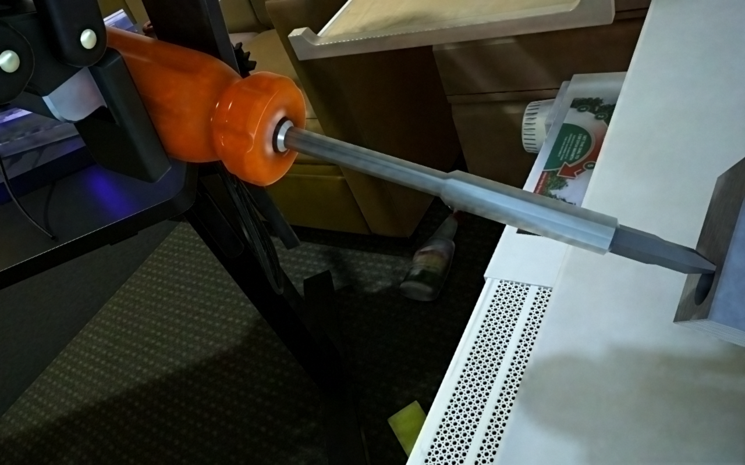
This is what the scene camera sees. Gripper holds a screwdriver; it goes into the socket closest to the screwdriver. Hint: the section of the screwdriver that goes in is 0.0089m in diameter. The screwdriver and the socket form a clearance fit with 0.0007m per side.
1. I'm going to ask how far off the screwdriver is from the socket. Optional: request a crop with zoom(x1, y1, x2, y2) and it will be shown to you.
zoom(495, 140, 745, 390)
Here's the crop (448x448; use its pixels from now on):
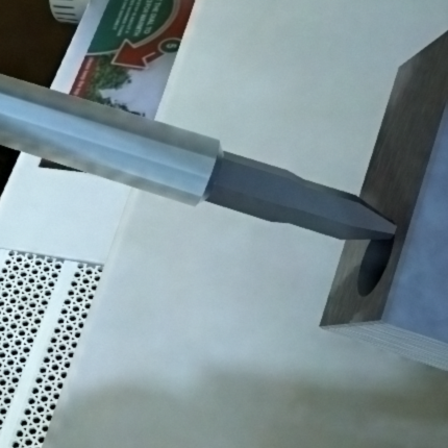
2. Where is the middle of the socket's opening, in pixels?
(375,257)
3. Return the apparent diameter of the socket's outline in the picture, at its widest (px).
83 px
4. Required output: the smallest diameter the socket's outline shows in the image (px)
25 px
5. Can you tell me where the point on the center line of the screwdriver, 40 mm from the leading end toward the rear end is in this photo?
(61,128)
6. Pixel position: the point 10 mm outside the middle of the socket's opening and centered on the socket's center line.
(292,232)
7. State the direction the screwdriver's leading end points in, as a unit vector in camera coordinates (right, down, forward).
[0.91, 0.32, -0.27]
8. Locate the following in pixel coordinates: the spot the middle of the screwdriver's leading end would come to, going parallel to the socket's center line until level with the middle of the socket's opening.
(405,234)
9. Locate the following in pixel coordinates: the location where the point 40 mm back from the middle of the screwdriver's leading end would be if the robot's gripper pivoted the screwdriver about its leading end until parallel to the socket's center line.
(61,130)
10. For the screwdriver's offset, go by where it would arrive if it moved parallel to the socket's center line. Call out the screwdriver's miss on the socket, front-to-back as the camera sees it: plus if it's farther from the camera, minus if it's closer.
-7.6 mm
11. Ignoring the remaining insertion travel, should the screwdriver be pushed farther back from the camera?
Yes.
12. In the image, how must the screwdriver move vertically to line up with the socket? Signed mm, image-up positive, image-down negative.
-3.7 mm
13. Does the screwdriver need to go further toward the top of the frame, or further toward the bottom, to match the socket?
Further toward the bottom
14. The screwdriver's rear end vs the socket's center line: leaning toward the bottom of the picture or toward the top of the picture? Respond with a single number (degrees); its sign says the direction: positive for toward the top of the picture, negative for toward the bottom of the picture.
0
